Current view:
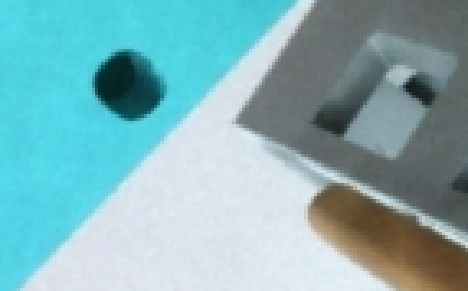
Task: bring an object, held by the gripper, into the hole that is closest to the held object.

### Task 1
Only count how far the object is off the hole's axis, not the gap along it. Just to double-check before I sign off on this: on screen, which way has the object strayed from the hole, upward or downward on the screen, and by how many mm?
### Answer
Downward, 4.5 mm
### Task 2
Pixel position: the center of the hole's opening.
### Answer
(129, 85)
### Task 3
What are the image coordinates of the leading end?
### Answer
(335, 213)
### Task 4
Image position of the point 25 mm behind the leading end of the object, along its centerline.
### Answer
(413, 260)
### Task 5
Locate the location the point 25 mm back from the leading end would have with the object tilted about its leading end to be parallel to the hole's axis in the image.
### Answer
(416, 255)
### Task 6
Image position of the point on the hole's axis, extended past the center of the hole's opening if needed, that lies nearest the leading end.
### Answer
(315, 175)
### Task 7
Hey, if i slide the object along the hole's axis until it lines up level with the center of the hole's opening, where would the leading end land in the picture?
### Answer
(146, 113)
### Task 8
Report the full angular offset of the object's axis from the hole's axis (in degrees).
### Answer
1.3 deg
